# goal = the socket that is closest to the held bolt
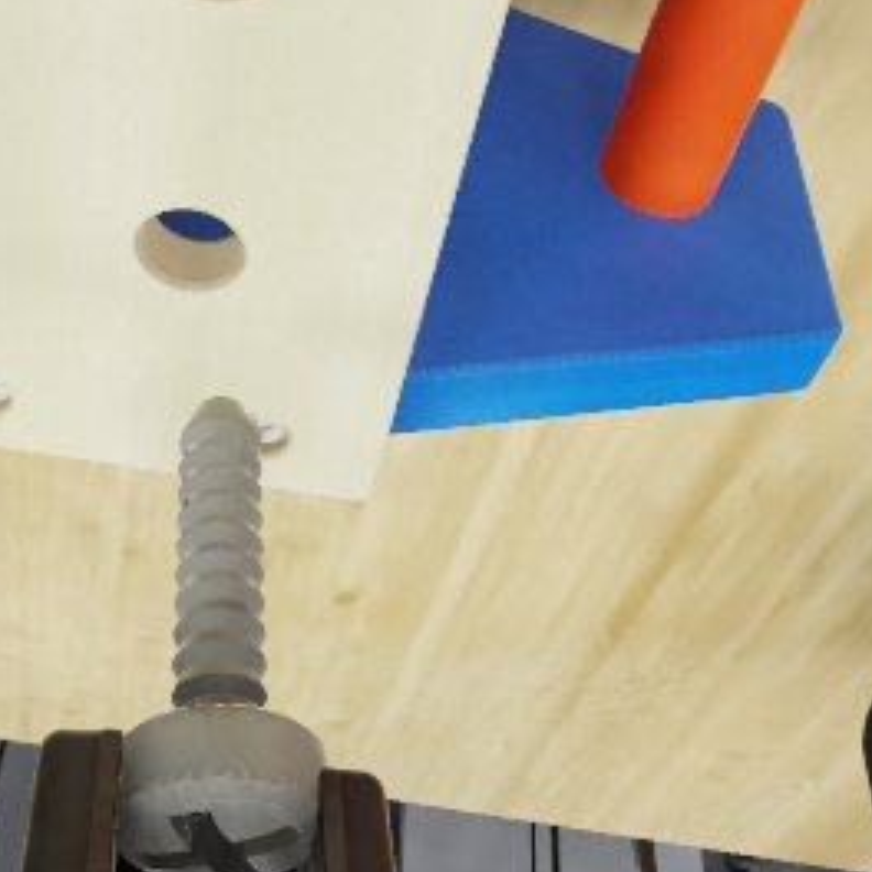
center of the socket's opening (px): [189, 251]
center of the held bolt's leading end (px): [220, 412]
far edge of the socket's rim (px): [183, 288]
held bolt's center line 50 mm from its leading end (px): [218, 847]
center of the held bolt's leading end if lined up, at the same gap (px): [168, 349]
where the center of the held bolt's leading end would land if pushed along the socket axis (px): [237, 315]

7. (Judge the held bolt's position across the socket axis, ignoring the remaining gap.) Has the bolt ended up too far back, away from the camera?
Yes

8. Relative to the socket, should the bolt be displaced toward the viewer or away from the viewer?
Toward the viewer

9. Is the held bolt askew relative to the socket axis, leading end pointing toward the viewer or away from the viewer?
away

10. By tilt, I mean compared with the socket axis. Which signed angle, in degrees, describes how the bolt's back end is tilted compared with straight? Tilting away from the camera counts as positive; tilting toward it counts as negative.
-2°

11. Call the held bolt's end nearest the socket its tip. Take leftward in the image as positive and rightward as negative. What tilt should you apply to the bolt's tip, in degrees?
-7°

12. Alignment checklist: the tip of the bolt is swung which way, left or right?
left
